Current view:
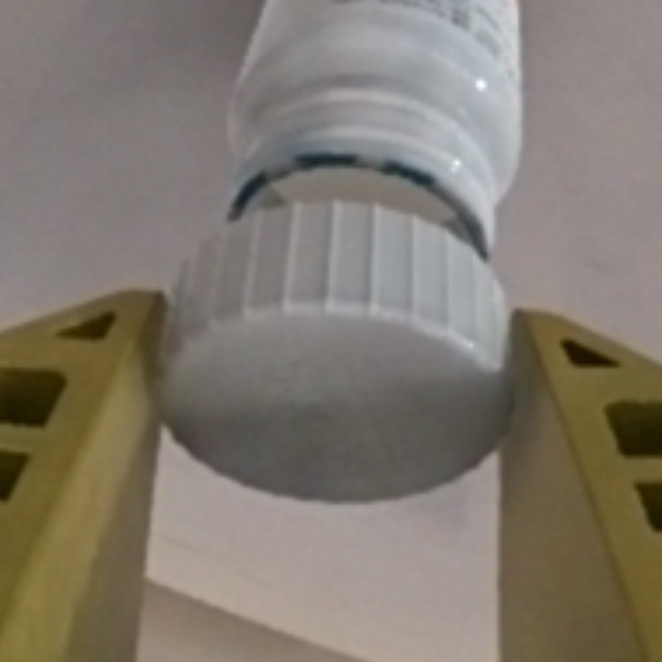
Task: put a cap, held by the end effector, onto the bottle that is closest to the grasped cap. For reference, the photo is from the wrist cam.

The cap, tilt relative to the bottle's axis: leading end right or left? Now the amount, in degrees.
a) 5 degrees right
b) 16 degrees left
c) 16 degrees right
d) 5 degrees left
d

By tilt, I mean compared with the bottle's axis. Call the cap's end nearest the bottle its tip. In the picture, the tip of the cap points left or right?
left

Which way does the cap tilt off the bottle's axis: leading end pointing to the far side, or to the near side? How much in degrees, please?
far side, 4 degrees

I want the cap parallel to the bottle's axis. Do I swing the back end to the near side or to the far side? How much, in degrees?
far side, 4 degrees

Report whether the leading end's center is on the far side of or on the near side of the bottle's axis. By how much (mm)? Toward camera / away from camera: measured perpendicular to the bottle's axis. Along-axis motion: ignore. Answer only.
0 mm

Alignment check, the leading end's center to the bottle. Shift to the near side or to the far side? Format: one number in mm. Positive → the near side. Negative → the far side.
0

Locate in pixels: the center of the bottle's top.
(354, 252)

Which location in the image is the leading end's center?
(338, 321)

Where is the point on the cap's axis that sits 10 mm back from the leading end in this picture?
(334, 386)

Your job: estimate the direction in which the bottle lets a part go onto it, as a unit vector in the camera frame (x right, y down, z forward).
[0.11, -0.70, 0.71]

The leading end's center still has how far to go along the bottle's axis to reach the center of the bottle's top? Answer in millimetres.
12 mm

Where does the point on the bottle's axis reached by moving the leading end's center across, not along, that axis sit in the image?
(342, 323)

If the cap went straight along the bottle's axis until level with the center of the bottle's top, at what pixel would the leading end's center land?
(350, 250)
